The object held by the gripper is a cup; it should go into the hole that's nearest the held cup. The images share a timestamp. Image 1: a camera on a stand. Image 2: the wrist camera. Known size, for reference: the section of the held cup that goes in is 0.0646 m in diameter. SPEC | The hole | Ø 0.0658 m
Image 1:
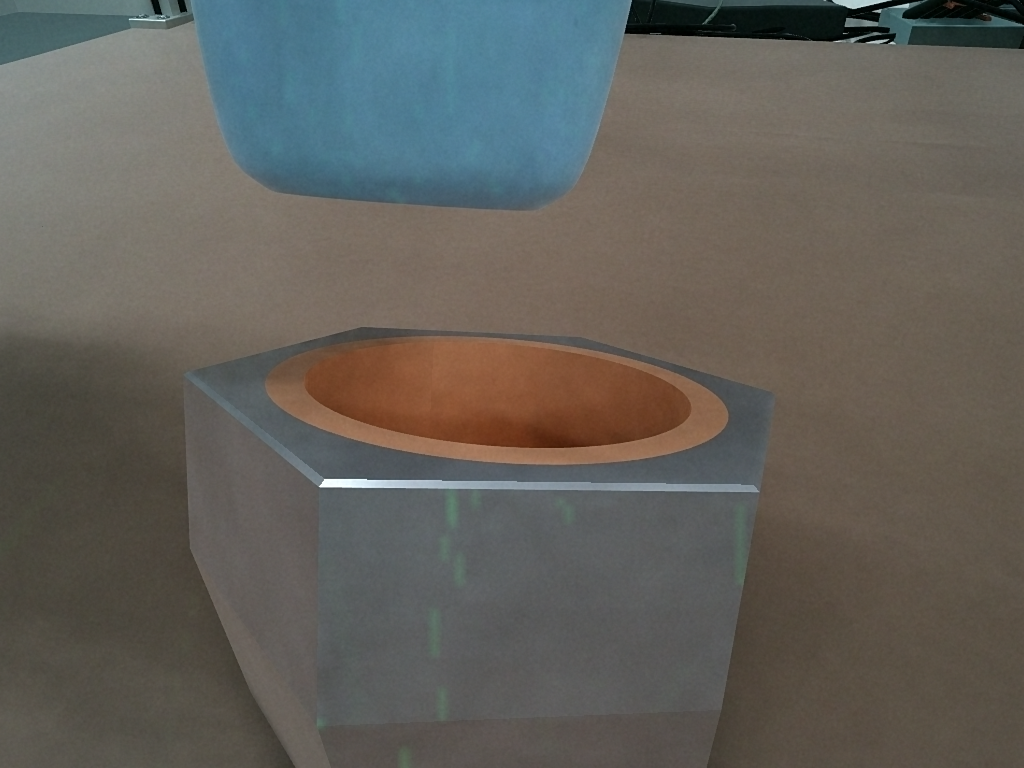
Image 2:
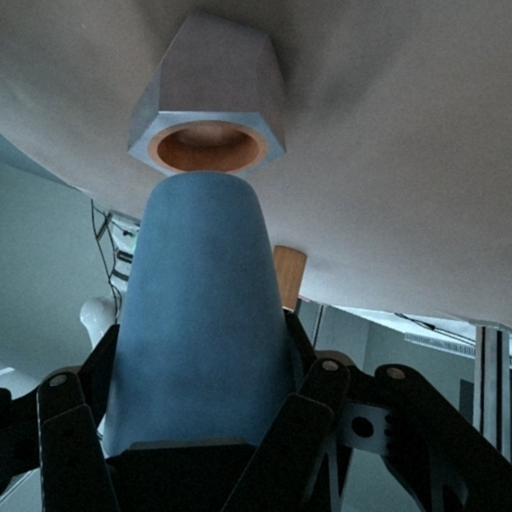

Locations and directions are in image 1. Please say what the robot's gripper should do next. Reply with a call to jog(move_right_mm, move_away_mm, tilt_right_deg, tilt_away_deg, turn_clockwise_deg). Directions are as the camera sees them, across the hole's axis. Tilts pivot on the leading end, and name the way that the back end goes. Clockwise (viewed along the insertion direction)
jog(17.2, -4.3, 0, 0, 0)
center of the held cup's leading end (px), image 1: (408, 200)
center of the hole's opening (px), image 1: (499, 382)
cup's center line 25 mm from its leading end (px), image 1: (414, 39)
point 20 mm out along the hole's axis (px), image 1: (508, 267)
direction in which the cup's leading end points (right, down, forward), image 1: [-0.07, 0.96, 0.26]
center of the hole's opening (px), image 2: (208, 153)
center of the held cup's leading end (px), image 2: (203, 186)
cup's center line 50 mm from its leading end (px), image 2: (204, 281)
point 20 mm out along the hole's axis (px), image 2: (209, 182)
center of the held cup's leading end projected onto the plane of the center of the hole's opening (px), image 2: (203, 140)
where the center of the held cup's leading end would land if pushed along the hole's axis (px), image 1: (401, 370)
